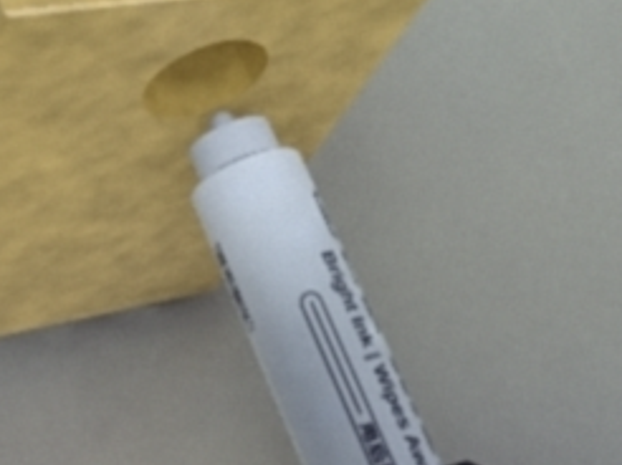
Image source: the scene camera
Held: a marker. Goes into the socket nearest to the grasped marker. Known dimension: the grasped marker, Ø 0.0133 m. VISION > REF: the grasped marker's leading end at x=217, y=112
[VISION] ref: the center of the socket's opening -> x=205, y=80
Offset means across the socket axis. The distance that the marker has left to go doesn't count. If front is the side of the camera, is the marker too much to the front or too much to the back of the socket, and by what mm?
Too much to the back, 4 mm.

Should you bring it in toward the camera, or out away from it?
In toward the camera

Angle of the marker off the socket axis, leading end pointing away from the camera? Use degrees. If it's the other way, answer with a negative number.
-7
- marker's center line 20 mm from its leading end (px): x=286, y=270
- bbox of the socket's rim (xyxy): [142, 40, 267, 117]
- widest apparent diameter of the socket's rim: 134 px
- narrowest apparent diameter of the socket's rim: 61 px
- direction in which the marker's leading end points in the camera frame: [-0.37, -0.85, 0.37]
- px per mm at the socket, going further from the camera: 4.0
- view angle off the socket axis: 63 deg
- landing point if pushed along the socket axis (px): x=210, y=95
